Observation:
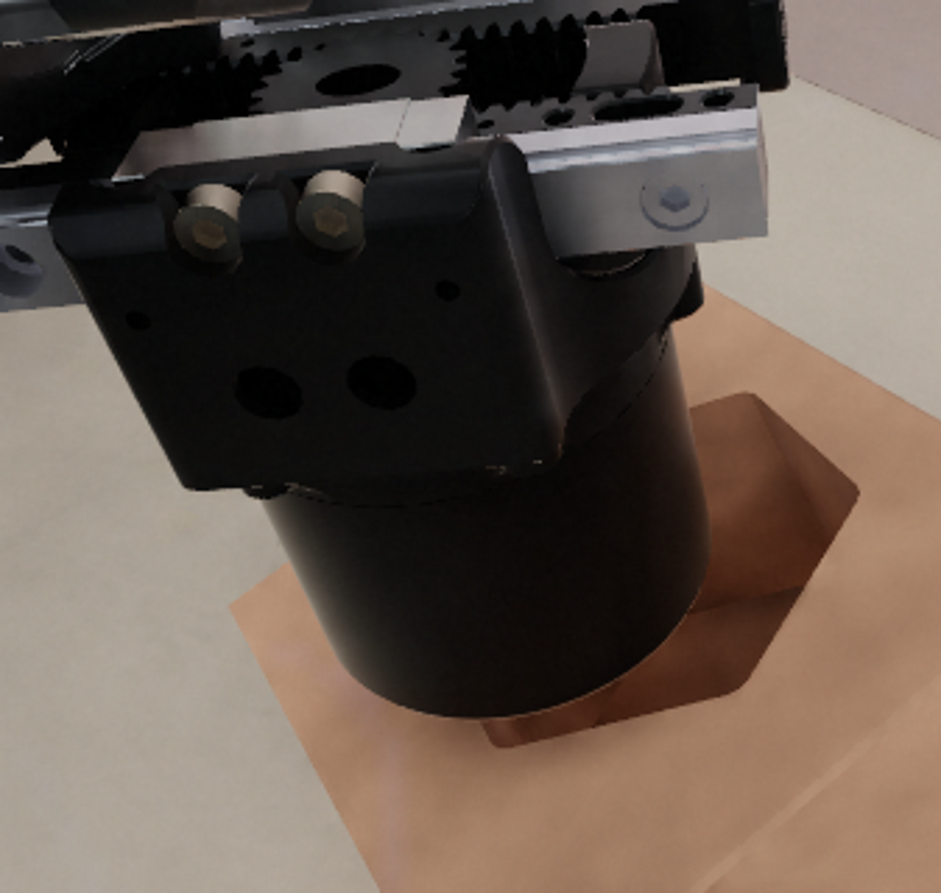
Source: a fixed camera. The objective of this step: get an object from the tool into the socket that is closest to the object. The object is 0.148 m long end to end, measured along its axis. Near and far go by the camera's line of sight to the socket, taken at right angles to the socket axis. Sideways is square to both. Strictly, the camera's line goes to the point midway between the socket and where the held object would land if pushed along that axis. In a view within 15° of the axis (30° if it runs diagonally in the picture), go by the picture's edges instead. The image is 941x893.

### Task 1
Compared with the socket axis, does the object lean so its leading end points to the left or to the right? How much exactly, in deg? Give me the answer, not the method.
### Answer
left, 12 degrees
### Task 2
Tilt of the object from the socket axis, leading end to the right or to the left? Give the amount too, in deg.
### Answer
left, 12 degrees
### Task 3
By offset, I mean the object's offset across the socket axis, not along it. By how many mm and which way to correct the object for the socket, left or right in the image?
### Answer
13 mm right
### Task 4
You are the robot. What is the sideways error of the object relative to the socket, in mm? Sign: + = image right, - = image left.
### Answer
-13 mm
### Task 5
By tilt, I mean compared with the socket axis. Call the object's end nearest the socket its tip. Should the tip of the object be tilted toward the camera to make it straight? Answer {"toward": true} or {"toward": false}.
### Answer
{"toward": true}
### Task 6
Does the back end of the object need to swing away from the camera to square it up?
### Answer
Yes
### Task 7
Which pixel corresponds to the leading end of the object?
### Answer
(520, 569)
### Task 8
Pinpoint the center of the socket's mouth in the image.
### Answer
(633, 555)
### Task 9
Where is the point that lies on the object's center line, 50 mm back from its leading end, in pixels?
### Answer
(410, 238)
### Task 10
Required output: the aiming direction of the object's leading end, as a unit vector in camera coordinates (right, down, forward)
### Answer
[0.14, 0.74, 0.66]
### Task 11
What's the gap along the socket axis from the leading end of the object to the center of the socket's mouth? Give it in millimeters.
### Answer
6 mm
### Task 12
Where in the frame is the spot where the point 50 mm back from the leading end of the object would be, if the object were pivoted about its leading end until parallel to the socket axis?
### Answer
(297, 257)
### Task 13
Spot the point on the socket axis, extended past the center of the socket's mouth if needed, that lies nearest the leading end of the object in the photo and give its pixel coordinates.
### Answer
(612, 522)
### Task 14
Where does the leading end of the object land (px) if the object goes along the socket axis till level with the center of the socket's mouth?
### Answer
(542, 600)
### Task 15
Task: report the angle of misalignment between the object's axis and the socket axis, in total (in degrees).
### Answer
15 degrees
